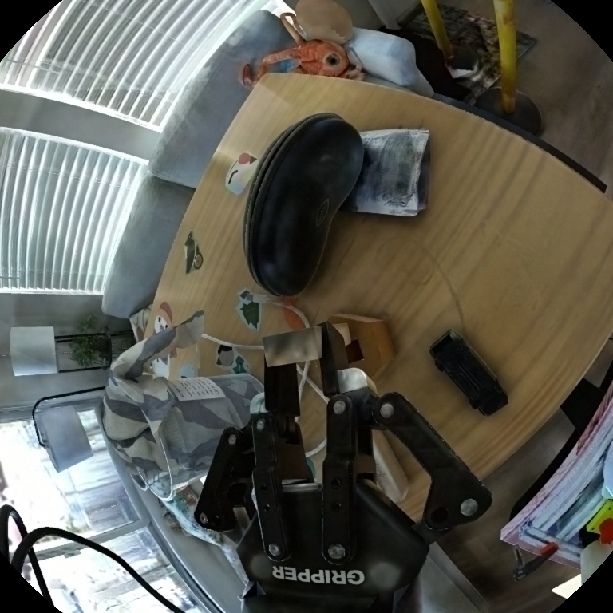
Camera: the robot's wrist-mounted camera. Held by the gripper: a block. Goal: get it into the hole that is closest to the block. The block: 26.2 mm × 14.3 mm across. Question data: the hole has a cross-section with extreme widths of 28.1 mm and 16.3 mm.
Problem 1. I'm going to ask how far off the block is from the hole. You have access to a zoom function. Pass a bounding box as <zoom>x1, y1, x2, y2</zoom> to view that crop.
<zoom>200, 230, 430, 460</zoom>
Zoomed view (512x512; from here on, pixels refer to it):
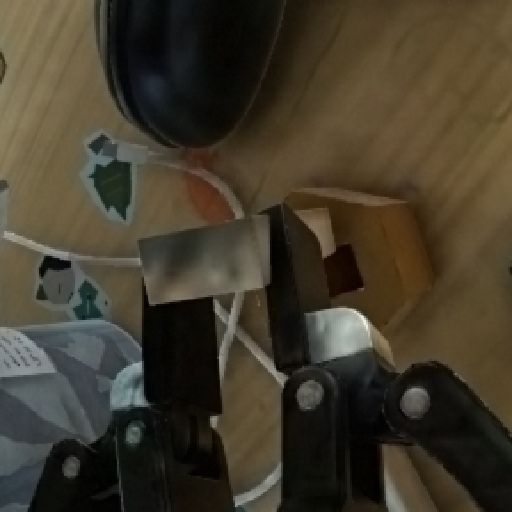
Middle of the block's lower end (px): [293, 237]
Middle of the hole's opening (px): [319, 277]
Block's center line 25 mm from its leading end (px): [270, 243]
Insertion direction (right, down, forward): [0.56, 0.01, 0.83]
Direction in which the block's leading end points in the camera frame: [0.35, 0.04, 0.94]
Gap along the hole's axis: 6 mm
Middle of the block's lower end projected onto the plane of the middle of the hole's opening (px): [302, 235]
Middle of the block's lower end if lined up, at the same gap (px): [310, 280]

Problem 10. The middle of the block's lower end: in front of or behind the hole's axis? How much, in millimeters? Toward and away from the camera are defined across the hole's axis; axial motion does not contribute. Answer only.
Behind, 2 mm

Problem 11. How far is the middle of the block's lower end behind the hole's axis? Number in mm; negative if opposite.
2

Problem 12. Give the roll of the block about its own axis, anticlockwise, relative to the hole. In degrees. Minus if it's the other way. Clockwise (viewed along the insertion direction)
-8

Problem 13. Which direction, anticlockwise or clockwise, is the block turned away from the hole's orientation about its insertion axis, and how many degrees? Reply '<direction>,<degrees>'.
clockwise,8

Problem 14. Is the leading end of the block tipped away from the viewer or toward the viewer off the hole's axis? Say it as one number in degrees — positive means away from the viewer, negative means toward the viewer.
14

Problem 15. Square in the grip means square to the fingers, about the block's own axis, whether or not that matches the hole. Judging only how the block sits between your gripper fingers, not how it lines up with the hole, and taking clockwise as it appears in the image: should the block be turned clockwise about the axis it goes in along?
No

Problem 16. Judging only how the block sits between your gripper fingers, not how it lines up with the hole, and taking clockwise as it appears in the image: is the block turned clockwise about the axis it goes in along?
Yes

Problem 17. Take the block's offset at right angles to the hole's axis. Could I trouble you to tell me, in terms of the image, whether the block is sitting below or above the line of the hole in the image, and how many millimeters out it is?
Above, 15 mm
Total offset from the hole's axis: 15 mm
